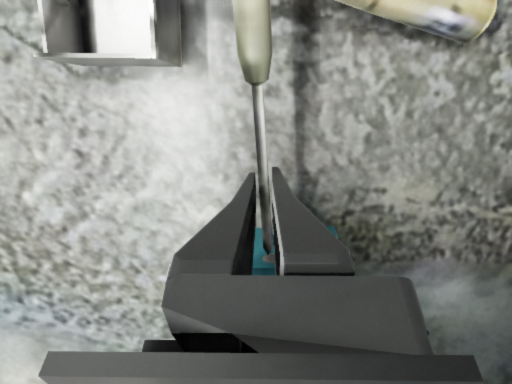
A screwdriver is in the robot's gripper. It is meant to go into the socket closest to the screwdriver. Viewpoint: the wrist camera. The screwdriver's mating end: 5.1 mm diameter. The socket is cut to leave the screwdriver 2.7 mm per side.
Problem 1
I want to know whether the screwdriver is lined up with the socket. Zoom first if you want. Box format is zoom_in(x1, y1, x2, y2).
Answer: zoom_in(210, 200, 310, 300)
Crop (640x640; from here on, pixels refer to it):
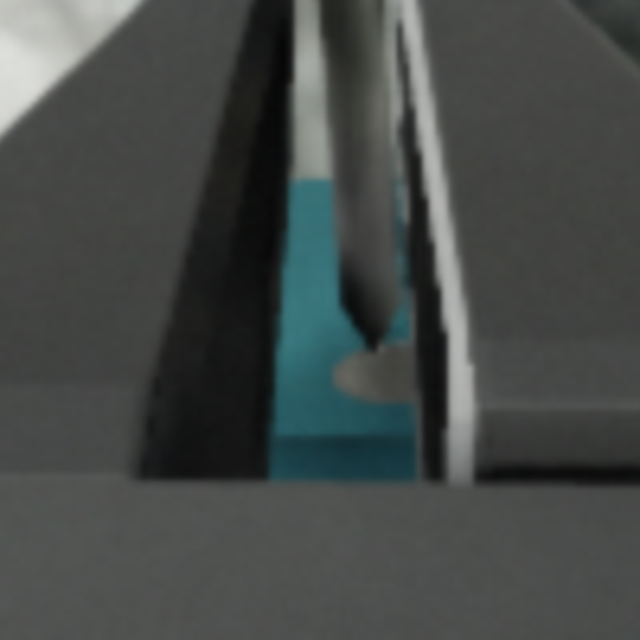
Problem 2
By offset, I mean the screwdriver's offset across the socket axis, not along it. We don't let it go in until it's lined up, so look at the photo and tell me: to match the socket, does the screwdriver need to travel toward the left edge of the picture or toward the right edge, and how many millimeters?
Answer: Toward the right edge, 2.3 mm
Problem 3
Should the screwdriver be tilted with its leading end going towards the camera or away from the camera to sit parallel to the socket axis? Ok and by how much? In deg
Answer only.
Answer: Towards, 15 degrees
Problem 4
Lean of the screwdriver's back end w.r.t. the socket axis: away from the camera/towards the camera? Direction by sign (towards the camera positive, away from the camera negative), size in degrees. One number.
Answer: 15
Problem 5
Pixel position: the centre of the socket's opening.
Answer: (404, 371)
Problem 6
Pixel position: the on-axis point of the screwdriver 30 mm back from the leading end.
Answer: (353, 41)
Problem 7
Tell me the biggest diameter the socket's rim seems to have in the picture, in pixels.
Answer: 129 px
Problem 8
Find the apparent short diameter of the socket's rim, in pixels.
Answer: 54 px
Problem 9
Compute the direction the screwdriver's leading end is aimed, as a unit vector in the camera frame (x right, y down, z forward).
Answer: [0.07, 0.87, 0.50]
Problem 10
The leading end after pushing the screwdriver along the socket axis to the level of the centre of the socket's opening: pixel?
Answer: (376, 371)
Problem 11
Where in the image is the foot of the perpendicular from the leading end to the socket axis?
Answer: (403, 348)
